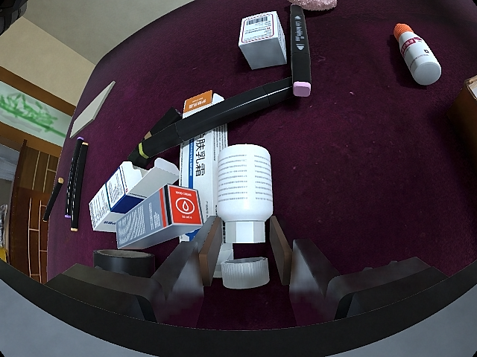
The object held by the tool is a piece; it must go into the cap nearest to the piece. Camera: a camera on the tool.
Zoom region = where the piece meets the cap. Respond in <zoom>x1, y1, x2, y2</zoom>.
<zoom>190, 110, 370, 290</zoom>
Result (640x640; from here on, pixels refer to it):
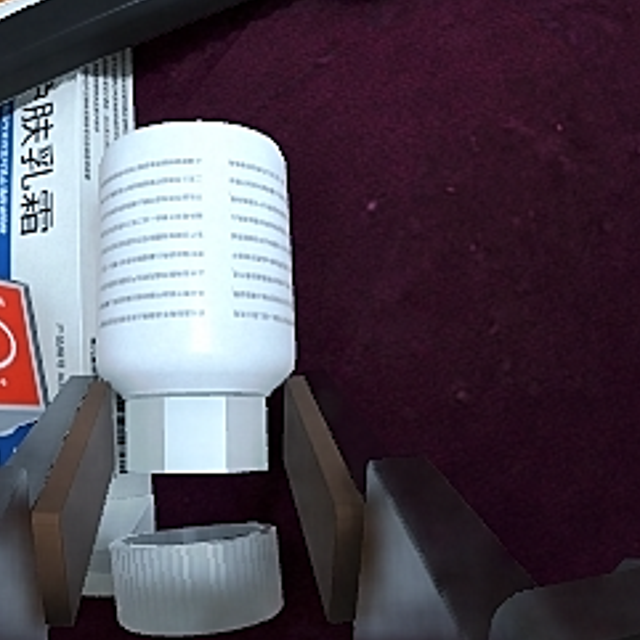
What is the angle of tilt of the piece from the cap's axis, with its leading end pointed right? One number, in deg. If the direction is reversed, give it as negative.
-5
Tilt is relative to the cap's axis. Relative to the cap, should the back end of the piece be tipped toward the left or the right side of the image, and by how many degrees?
Toward the left side, 5 degrees
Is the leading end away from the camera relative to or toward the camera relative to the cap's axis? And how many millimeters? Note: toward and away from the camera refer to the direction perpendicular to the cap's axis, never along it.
Unclear from this view: probably between 15.0 mm toward and 4.0 mm away. I'd look again from closer, or from another side.
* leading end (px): (197, 470)
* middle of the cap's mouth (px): (192, 534)
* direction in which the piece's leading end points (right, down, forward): [0.01, 0.96, -0.28]
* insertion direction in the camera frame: [0.10, 0.95, -0.29]
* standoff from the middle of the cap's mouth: 11.6 mm
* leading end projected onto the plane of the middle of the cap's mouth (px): (204, 539)
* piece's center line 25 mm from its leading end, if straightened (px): (182, 323)
